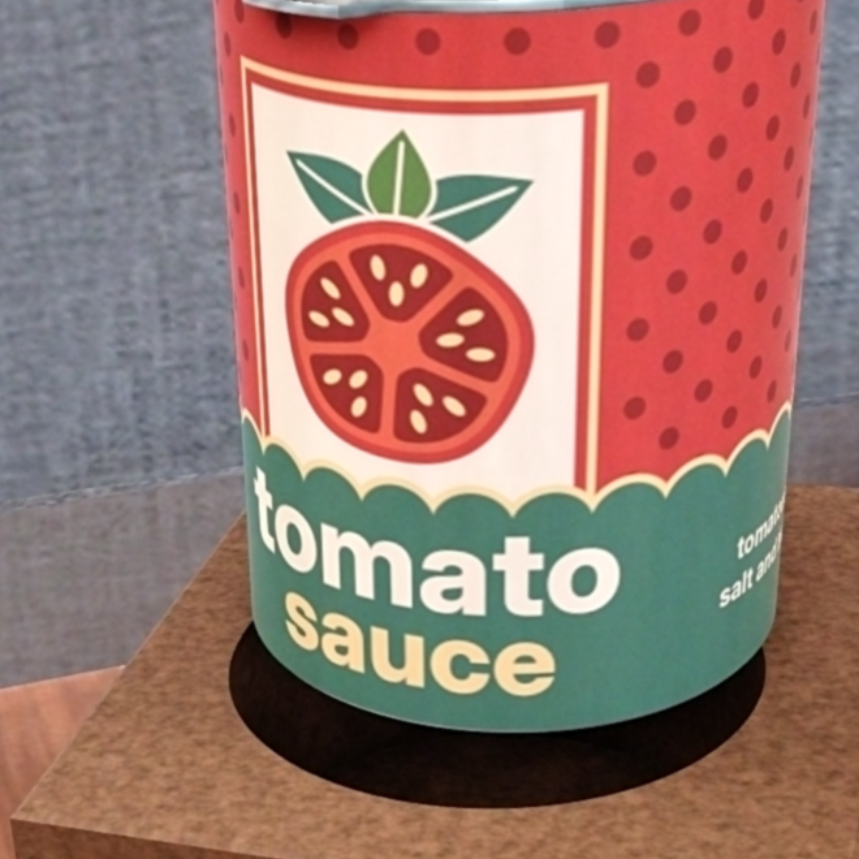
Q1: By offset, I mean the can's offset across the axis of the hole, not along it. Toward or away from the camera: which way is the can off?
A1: Away from the camera

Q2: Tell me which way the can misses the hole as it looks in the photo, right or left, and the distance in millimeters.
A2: Right, 2.2 millimeters

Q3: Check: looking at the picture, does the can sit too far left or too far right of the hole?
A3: Too far right
